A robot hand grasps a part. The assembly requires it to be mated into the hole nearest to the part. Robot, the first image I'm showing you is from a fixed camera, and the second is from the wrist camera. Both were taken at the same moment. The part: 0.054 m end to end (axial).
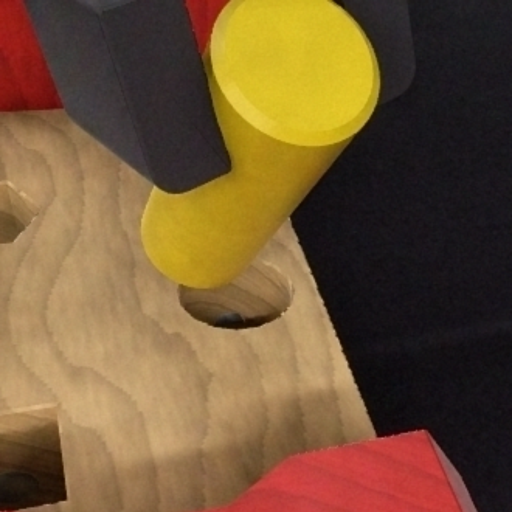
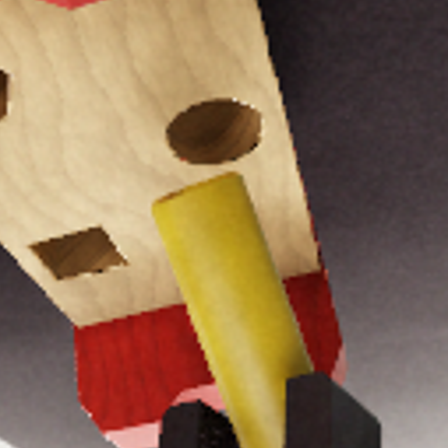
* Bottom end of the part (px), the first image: (198, 236)
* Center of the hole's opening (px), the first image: (236, 290)
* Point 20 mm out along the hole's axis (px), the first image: (232, 179)
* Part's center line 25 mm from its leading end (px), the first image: (235, 173)
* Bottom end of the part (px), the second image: (193, 185)
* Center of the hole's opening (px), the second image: (215, 133)
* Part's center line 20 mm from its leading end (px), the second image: (237, 302)
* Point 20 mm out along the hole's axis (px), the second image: (233, 231)
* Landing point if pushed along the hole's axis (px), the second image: (186, 137)
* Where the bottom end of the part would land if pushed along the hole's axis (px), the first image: (202, 291)

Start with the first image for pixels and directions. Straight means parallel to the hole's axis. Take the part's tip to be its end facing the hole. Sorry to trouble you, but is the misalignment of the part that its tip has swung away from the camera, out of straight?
Yes

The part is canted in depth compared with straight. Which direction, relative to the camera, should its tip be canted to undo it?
Toward the camera

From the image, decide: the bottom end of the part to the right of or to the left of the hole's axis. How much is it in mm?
5 mm left

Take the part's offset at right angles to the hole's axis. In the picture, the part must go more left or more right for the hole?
More right

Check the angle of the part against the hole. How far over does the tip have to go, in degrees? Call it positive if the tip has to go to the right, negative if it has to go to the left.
+11°

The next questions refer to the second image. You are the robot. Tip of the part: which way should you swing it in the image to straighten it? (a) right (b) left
a

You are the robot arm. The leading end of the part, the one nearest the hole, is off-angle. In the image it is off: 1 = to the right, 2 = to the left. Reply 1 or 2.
2
